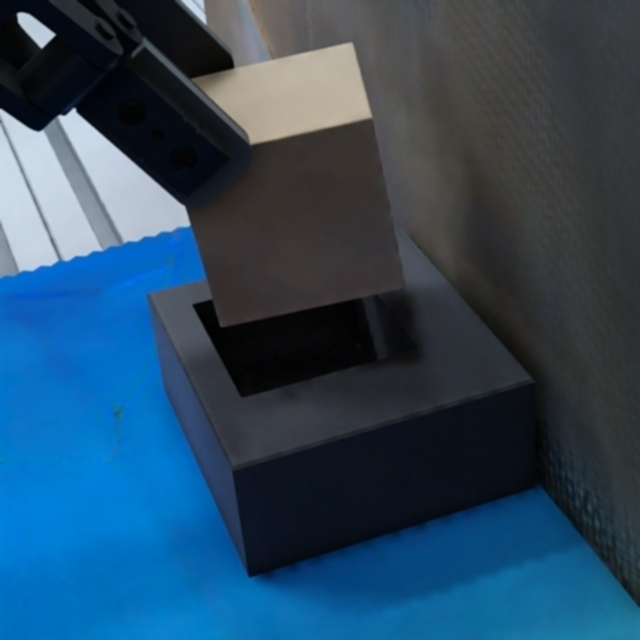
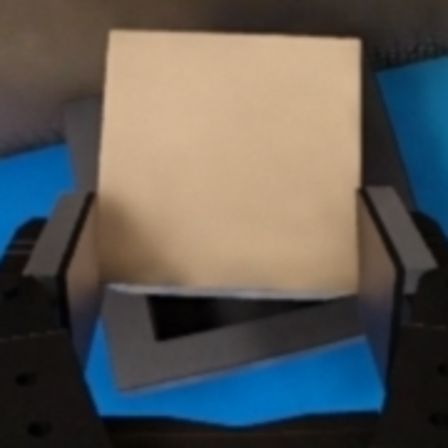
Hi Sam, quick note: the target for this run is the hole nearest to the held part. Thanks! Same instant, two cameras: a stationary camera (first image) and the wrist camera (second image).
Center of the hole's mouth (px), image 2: (228, 229)
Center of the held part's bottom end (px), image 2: (229, 196)
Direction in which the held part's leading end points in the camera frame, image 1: [0.20, 0.81, 0.54]
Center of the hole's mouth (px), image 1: (300, 325)
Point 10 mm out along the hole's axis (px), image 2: (228, 220)
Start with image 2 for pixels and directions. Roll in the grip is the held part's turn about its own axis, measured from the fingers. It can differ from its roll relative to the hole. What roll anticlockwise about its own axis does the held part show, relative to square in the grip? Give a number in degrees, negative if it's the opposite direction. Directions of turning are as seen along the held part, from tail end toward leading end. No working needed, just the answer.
-3
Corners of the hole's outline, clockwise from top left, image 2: (117, 161), (295, 122), (343, 298), (155, 342)
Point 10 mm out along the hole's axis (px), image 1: (297, 295)
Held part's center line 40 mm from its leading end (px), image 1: (274, 128)
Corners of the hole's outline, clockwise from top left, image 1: (191, 304), (352, 262), (418, 348), (241, 398)
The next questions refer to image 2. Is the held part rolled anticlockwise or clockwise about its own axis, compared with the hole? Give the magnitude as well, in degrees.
Clockwise, 15°
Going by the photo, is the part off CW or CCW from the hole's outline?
It's off 15° CW.
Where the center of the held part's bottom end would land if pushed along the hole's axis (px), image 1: (313, 323)
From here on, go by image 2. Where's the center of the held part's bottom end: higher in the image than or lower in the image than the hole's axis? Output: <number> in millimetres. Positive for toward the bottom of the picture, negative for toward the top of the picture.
-3.6
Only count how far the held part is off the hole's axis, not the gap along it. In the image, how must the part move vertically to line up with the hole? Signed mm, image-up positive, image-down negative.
-3.6 mm
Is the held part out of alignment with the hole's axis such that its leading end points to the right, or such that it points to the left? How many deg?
Right, 1°
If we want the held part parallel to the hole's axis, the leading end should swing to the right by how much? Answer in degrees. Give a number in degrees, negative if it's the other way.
-1
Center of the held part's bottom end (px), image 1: (307, 260)
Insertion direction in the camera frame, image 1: [0.08, 0.83, 0.55]
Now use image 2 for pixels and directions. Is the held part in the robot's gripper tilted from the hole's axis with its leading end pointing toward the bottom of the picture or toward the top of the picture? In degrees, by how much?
Up, 7°
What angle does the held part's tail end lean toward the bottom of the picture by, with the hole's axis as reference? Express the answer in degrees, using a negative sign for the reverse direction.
7
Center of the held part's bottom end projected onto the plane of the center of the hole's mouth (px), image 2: (227, 216)
